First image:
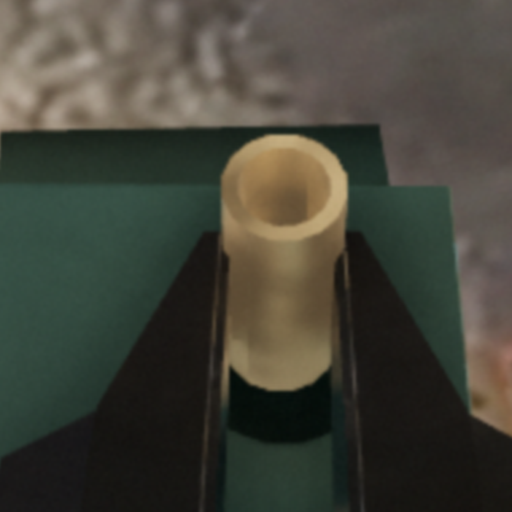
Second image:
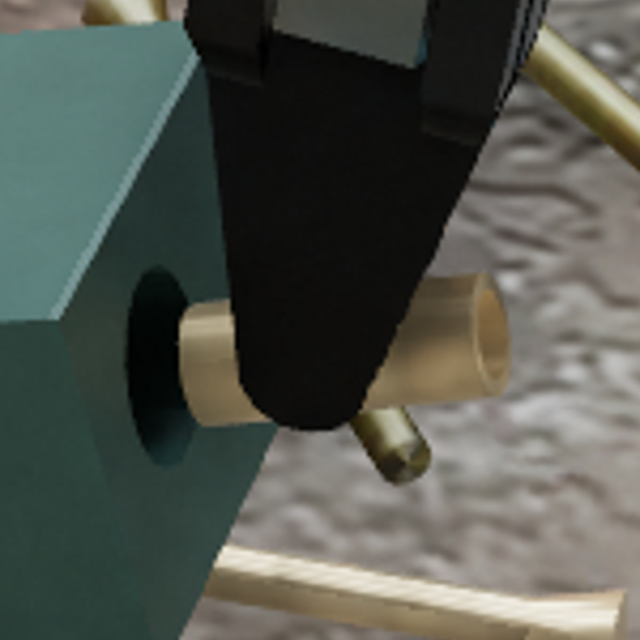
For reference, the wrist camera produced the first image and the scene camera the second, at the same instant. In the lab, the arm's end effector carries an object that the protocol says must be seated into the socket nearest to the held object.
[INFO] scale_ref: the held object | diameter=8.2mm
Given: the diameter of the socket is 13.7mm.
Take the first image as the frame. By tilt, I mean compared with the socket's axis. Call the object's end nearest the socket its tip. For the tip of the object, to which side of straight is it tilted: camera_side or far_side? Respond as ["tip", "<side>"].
["tip", "far_side"]
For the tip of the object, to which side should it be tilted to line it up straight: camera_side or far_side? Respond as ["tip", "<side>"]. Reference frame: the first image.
["tip", "camera_side"]
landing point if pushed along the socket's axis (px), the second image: (164,367)
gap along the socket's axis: 2.7 mm
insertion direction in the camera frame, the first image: [-0.02, 0.66, 0.75]
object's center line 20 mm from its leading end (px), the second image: (481,335)
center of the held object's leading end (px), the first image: (280,340)
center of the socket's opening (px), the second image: (163,367)
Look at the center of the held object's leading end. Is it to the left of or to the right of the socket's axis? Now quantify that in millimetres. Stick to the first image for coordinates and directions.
left, 0.2 mm
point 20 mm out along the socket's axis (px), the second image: (443,352)
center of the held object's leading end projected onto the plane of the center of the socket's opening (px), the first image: (278,358)
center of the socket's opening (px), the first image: (281,360)
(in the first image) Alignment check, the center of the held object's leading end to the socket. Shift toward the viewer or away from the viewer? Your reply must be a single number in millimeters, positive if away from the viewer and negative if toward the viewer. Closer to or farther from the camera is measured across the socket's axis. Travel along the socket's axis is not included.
-0.1
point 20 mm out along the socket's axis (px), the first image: (292,206)
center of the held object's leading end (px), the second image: (201,365)
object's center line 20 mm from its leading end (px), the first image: (284,192)
